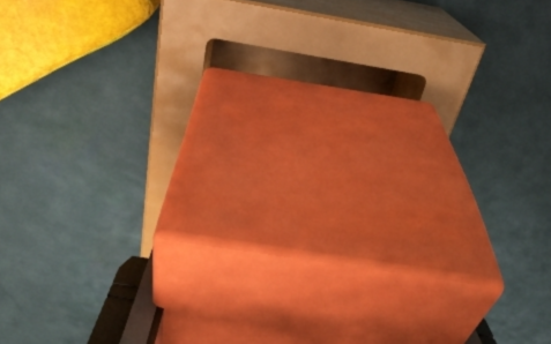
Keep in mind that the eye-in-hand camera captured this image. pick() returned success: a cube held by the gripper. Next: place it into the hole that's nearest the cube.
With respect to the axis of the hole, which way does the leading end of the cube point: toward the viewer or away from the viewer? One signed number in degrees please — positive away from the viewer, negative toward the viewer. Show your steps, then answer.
If it were straight, the cube would be seen about 30° from end-on
It's seen about 39° from end-on
Its back end leans 39 - 30 = 9° away from the viewer, so its leading end points toward the viewer
Final answer: -9

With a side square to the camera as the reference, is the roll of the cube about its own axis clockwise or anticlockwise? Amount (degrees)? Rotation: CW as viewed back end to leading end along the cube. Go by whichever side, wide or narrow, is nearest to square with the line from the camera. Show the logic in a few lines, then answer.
Across its leading end, its midline runs from (197, 155) to (397, 185)
Square to the camera, that would run from (197, 171) to (402, 169)
So it's rolled about 12° clockwise
Final answer: 12° clockwise

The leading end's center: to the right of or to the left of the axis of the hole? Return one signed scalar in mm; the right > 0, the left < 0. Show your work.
Leading end at (298, 170), hole at (295, 153)
Gap along the axis ≈ 12.2 mm
Pushed straight in, it lands at (297, 153)
Its miss has a component of 1.2 px to the right
Scale that way ≈ 2.77 px/mm
Offset = 1.2 / 2.77 = 0.4 mm
Final answer: 0.4

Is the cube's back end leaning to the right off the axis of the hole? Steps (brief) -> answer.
Leading end at (298, 170)
50 mm back along its center line: (299, 290)
If it were straight, that would be at (306, 269)
The difference has a component of 8.7 px to the left
At about 3.86 px/mm, that's 8.7 / 3.86 = 2.3 mm
Its back end leans asin(2.3 / 50) = 3° that way, so its leading end points to the right
Final answer: No

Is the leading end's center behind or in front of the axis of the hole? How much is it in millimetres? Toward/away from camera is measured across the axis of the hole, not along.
0.1 mm in front

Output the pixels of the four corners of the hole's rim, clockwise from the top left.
(206, 36), (428, 76), (367, 248), (183, 219)

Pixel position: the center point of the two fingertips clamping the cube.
(298, 287)

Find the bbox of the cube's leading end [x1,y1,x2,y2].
[190, 63, 434, 252]

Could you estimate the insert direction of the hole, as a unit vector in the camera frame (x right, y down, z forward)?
[0.03, -0.49, 0.87]

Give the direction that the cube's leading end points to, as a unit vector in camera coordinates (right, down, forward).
[0.06, -0.62, 0.78]
